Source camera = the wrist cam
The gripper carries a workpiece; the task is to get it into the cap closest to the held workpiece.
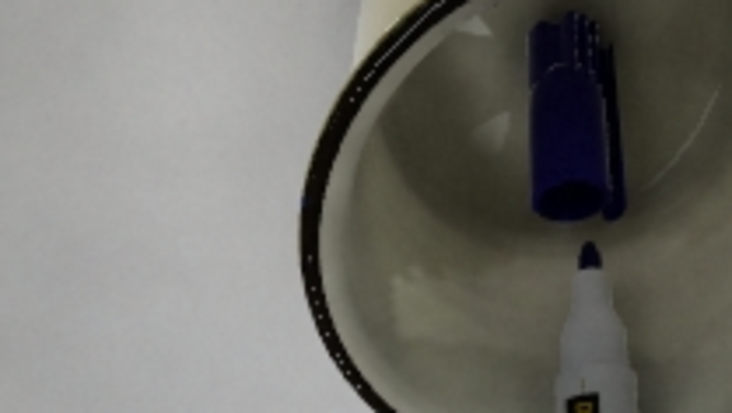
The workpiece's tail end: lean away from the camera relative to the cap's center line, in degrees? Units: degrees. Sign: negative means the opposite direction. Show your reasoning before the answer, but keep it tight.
Leading end at [588, 241]
30 mm back along its center line: [595, 386]
If it were straight, that would be at [596, 385]
The difference has a component of 0.3 px further from the camera
At about 1.93 px/mm, that's 0.3 / 1.93 = 0.2 mm
Its tail end leans asin(0.2 / 30) = 0° that way
Answer: 0

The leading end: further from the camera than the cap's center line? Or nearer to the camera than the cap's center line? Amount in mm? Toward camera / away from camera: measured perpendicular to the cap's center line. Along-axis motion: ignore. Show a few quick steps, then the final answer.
Leading end at [588, 241], cap at [570, 201]
Gap along the axis ≈ 8.0 mm
Pushed straight in, it lands at [587, 204]
Its miss has a component of 5.2 px further from the camera
Scale that way ≈ 2.79 px/mm
Offset = 5.2 / 2.79 = 1.9 mm
Answer: Further, 1.9 mm

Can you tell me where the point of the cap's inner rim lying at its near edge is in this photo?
[569, 182]

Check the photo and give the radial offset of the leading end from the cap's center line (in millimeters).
3.6 mm
